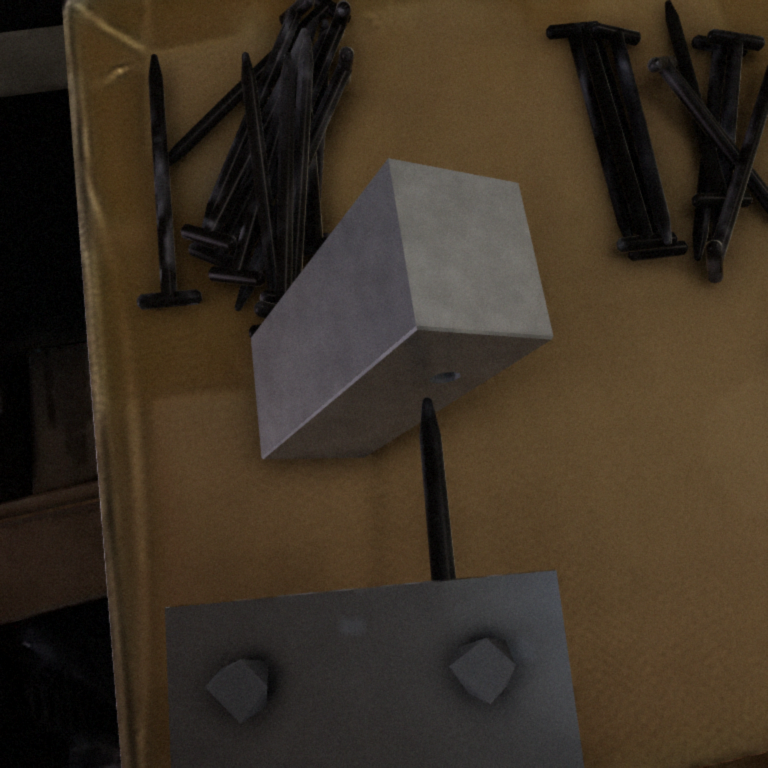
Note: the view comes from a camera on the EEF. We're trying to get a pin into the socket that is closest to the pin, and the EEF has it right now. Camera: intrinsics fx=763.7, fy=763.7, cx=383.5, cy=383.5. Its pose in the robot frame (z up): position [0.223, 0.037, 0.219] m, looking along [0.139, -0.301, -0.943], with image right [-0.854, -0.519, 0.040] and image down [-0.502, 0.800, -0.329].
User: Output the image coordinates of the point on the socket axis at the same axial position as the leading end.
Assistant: (447, 393)
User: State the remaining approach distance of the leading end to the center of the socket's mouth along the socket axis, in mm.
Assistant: 4 mm
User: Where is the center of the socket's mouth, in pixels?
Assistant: (444, 377)
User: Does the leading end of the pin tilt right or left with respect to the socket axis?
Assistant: Right
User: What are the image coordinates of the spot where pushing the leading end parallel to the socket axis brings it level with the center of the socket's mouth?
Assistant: (424, 382)
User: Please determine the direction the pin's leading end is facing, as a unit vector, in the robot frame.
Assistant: [0.57, -0.82, -0.11]
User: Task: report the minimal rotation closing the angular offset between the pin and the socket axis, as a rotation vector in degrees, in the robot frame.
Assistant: [-5, -4, 5]
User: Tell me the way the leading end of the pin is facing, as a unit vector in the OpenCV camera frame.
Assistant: [-0.06, -0.90, 0.42]
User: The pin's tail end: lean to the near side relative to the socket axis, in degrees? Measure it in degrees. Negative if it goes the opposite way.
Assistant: +7
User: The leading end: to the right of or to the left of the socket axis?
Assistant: Left
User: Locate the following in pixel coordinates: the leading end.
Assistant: (426, 398)
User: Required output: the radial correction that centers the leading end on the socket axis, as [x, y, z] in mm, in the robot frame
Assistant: [-3.5, -2.9, 1.2]
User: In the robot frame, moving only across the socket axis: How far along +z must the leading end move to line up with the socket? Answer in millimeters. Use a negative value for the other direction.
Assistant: +1
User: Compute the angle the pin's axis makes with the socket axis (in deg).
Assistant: 8
